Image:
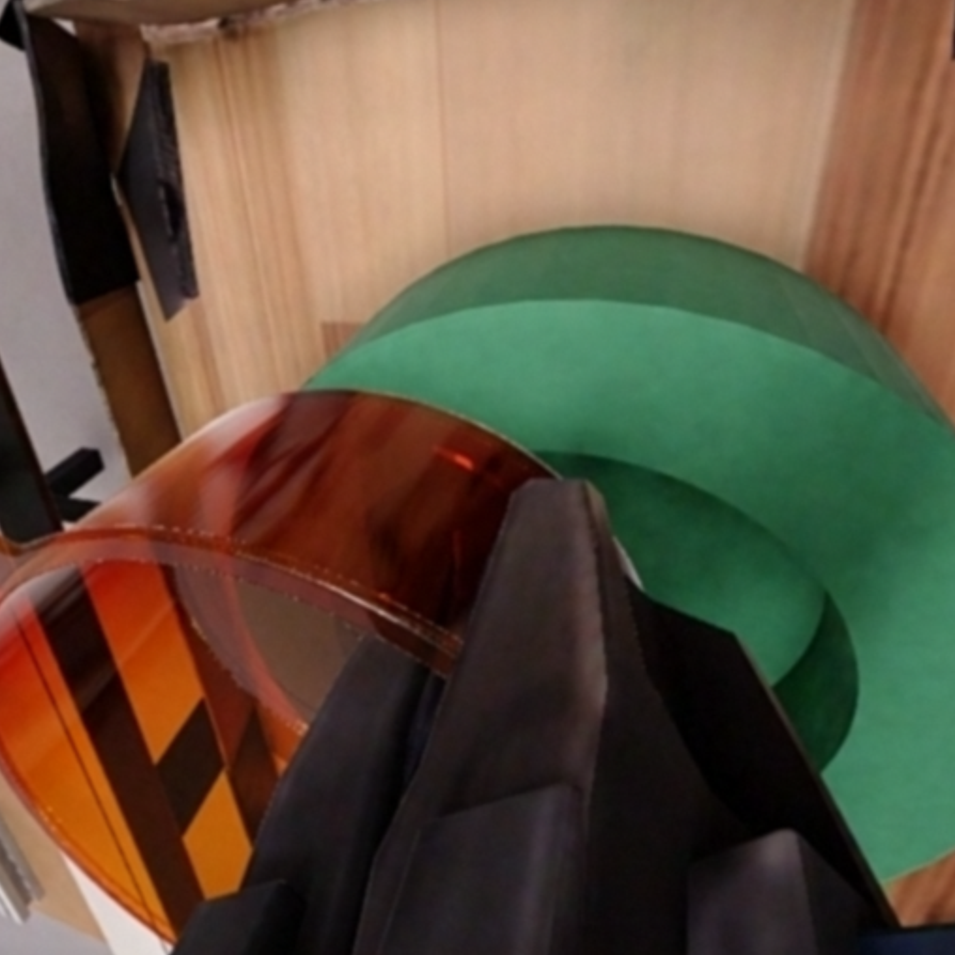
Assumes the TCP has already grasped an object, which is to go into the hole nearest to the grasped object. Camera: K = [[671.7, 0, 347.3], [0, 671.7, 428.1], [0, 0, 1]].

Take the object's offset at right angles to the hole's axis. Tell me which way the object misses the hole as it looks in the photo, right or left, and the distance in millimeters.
Left, 28.9 millimeters
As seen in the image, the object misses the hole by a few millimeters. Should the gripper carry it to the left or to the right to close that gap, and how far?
To the right, 28.9 mm
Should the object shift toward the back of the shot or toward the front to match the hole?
Toward the back
